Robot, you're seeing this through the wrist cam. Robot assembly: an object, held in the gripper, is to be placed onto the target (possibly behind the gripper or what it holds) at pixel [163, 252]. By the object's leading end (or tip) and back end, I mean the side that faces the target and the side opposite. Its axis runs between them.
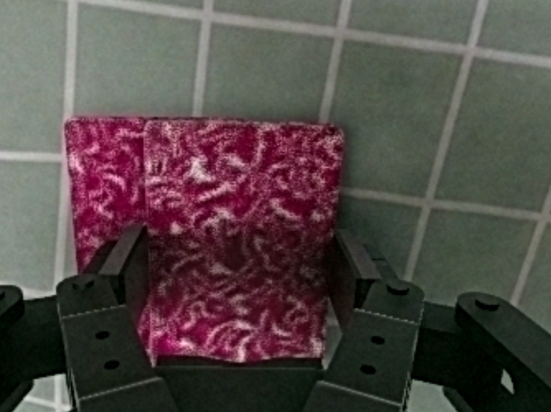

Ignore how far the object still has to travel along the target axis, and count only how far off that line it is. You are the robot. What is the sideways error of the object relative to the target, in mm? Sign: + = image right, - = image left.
+24.6 mm

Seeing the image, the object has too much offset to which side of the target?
The right
